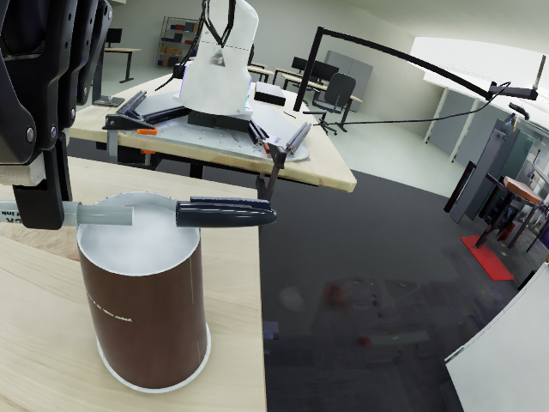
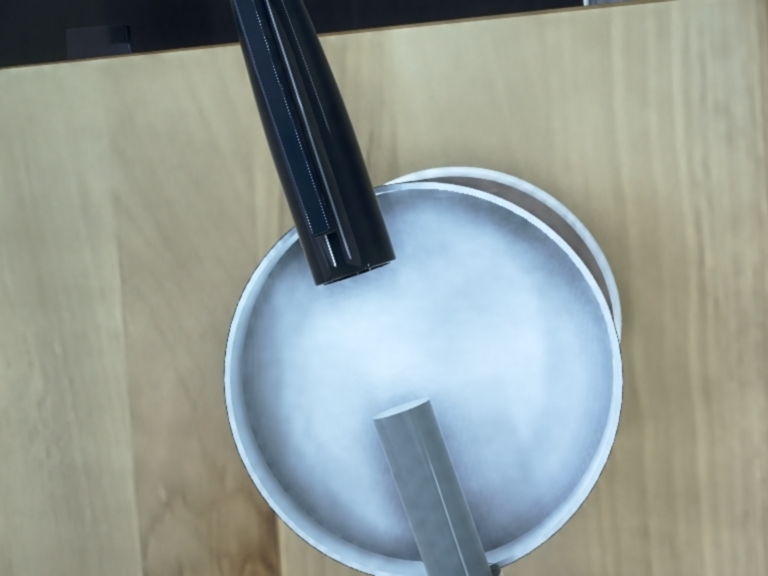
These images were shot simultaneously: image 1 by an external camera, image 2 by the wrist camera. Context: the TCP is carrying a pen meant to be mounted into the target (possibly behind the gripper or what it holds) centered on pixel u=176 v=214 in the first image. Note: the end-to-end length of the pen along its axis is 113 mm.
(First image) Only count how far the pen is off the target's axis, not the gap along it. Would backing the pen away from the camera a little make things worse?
Yes
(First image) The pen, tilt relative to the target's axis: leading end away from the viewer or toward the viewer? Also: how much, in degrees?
1° away
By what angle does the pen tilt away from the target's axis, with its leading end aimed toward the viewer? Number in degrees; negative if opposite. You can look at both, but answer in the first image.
-1
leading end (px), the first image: [133, 216]
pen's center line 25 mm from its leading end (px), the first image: [83, 214]
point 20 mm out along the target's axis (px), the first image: [134, 212]
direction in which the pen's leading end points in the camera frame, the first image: [0.90, 0.03, 0.43]
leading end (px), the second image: [401, 408]
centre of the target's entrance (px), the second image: [356, 273]
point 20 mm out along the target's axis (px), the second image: [400, 405]
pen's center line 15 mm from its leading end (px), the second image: [435, 505]
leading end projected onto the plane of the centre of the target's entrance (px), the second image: [356, 274]
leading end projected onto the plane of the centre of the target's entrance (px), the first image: [176, 217]
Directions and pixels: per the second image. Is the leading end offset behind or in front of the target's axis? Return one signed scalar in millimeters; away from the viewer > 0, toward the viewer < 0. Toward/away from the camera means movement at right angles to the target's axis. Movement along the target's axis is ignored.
3
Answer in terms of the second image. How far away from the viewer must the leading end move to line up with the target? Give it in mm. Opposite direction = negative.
-3
